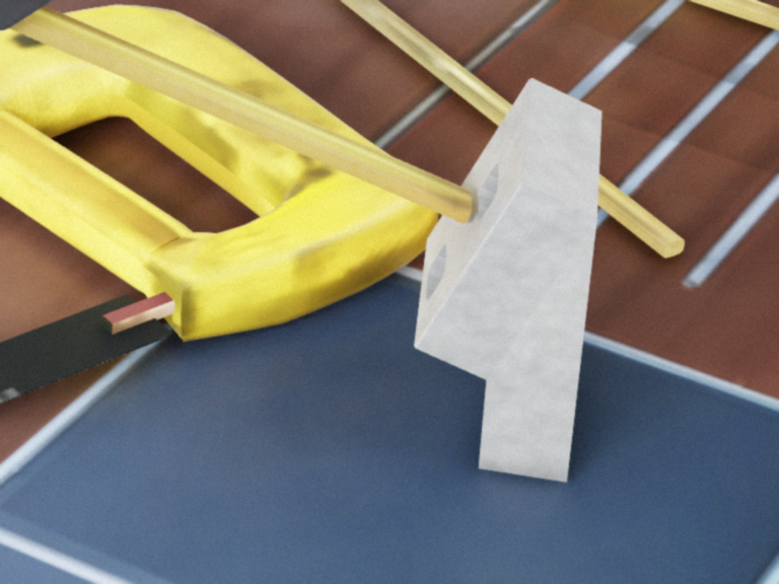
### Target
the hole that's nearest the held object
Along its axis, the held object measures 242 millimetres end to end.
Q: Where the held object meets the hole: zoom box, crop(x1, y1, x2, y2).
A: crop(310, 80, 530, 300)
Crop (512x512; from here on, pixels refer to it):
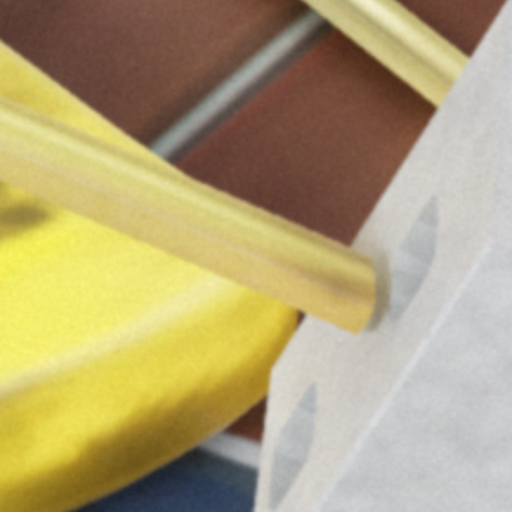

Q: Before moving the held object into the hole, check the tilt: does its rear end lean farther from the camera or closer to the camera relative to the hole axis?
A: Closer

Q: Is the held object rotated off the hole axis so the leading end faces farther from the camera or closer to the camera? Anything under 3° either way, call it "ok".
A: Farther

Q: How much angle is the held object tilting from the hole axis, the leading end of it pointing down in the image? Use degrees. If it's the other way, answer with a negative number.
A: -1

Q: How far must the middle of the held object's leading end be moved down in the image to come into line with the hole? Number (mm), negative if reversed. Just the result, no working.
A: -5.3

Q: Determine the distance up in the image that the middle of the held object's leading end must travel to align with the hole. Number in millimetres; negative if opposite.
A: 5.3

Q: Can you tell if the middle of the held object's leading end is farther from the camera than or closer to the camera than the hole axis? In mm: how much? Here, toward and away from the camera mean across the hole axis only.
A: 5.0 mm farther

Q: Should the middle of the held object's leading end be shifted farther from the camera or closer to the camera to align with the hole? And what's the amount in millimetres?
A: 5.0 mm closer
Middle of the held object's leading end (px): (362, 295)
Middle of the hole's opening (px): (413, 260)
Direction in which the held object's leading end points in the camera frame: [0.88, 0.37, 0.31]
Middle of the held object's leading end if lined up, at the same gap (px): (395, 251)
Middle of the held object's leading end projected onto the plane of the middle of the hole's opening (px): (381, 303)
